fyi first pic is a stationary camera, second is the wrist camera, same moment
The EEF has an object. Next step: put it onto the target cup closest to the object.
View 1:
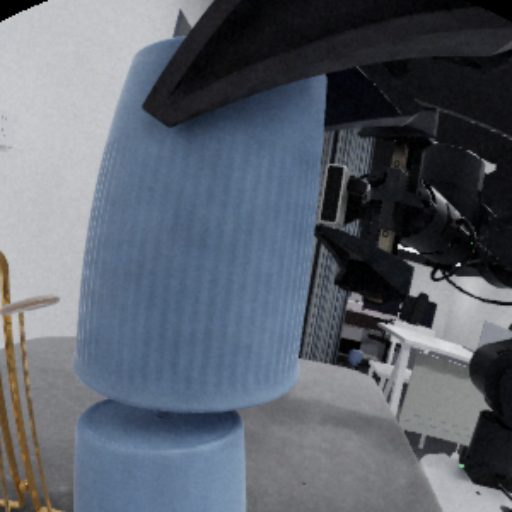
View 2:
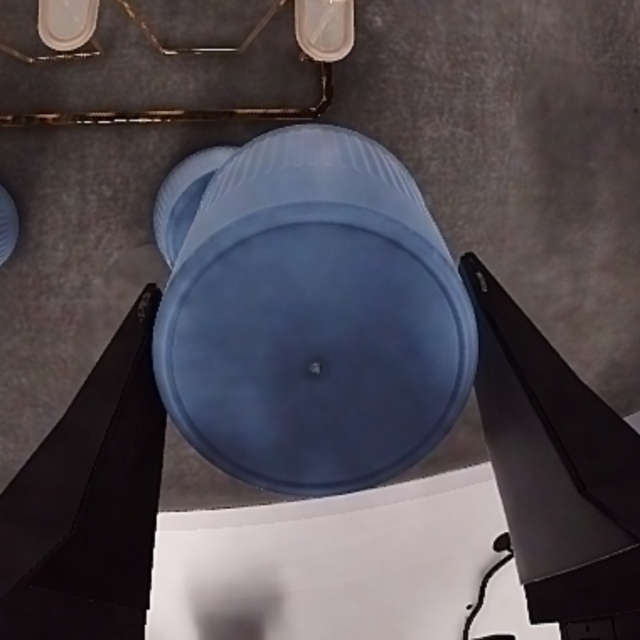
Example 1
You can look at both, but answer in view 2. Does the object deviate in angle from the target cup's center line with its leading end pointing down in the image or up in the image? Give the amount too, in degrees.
Up, 5°
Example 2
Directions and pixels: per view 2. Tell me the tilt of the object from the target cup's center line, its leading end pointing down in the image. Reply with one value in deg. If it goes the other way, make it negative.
-5
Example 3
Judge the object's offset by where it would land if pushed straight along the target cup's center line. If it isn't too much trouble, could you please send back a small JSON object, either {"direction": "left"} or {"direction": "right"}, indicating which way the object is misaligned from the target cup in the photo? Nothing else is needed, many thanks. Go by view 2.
{"direction": "right"}
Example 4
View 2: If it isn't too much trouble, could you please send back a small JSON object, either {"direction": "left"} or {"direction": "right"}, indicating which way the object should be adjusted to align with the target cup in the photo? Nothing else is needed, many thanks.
{"direction": "left"}
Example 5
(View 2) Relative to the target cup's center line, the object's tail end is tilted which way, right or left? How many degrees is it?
Left, 11°
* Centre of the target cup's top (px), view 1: (159, 414)
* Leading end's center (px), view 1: (186, 354)
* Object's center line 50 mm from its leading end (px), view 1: (202, 222)
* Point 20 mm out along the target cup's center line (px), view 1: (161, 356)
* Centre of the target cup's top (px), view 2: (240, 239)
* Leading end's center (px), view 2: (312, 242)
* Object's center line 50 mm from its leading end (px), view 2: (313, 280)
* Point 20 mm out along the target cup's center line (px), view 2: (244, 246)
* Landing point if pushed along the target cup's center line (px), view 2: (304, 238)
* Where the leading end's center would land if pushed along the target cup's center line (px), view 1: (184, 394)
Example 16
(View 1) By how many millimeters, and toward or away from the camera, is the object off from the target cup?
23 mm away from the camera.
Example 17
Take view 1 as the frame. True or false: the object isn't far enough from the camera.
False
